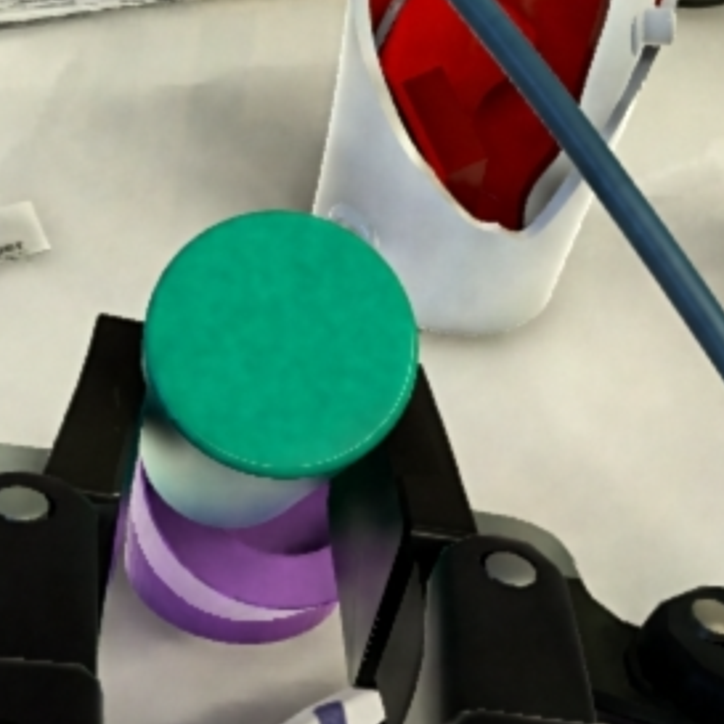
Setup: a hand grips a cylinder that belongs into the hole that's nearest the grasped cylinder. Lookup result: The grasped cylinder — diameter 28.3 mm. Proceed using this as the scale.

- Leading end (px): [229, 439]
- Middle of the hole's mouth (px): [287, 464]
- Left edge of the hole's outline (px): [195, 462]
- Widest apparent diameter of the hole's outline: 183 px
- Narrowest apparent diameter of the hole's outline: 176 px
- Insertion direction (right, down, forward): [-0.11, 0.39, 0.91]
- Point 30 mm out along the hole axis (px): [327, 419]
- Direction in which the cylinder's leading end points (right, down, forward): [-0.08, 0.35, 0.94]
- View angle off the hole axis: 15 degrees
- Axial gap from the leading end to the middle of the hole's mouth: 3.6 mm
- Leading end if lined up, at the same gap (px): [291, 460]
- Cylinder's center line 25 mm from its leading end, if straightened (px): [253, 398]
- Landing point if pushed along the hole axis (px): [226, 444]
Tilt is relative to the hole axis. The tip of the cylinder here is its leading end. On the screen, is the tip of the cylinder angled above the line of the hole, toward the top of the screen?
Yes
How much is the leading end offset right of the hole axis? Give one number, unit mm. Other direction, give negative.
-9.7
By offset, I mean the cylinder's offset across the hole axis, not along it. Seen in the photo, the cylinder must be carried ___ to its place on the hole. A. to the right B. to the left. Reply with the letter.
A
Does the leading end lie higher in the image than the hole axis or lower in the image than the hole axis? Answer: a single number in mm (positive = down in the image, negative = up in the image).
-3.1
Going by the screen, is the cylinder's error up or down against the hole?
The error is up on the screen.
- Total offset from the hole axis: 10.2 mm
